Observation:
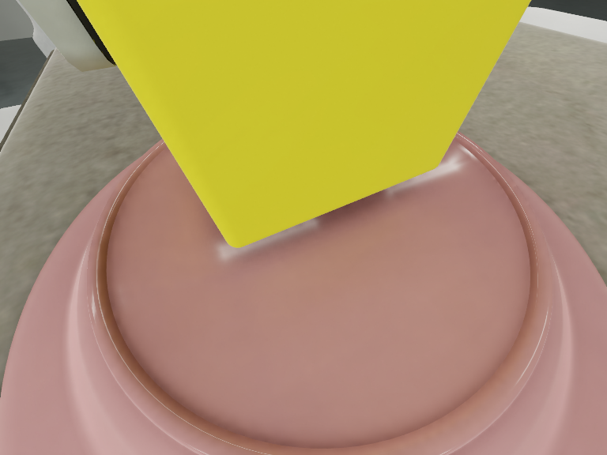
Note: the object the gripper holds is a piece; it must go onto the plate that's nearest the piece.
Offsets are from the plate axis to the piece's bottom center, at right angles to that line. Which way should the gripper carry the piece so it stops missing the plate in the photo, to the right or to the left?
It should carry it to the right.

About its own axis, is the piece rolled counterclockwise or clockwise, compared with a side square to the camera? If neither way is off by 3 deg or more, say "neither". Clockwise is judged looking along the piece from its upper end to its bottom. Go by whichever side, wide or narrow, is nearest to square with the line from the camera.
Counterclockwise

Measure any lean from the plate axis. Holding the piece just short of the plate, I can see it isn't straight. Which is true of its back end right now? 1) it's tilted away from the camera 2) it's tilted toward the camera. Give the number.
1

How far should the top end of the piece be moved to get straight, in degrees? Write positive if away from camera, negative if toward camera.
-4°

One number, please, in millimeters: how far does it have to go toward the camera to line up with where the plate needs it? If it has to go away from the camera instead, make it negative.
+12.4 mm

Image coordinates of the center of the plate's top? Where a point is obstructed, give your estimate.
[312, 186]

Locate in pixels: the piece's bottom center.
[298, 148]

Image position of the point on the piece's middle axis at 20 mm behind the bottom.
[293, 76]

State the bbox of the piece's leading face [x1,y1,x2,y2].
[195, 97, 437, 254]

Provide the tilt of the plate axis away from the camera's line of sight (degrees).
45

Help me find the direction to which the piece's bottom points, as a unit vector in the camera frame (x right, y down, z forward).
[0.05, 0.61, 0.79]

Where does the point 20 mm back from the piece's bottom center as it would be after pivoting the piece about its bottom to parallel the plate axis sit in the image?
[295, 78]

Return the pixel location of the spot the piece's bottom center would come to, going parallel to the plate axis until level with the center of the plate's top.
[299, 160]
